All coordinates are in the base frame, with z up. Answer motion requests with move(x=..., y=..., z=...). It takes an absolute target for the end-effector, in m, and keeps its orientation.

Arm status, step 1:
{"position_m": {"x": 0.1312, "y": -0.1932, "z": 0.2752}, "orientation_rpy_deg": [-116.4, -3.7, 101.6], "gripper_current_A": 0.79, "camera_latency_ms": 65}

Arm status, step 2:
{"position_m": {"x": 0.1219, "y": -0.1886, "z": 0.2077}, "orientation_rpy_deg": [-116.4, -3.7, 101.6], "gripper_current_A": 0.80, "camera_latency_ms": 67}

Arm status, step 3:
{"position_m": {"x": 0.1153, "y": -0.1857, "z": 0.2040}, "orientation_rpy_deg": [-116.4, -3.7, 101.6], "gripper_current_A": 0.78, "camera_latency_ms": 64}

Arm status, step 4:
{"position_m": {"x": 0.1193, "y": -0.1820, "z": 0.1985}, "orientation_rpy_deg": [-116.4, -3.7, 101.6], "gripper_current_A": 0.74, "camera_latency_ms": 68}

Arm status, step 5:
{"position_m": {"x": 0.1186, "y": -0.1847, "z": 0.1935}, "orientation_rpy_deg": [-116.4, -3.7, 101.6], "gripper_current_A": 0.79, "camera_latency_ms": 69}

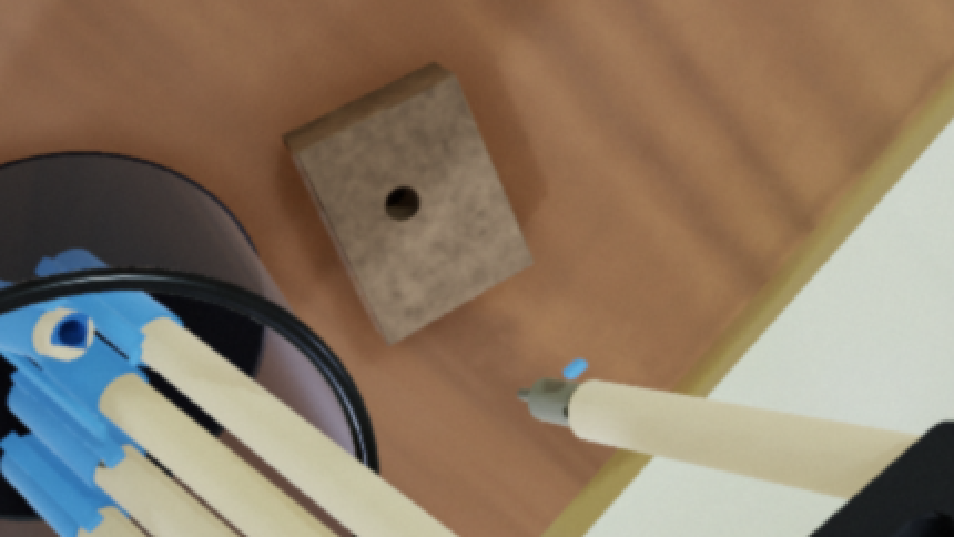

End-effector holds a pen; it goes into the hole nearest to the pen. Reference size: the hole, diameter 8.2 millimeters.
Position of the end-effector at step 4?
{"x": 0.1193, "y": -0.1820, "z": 0.1985}
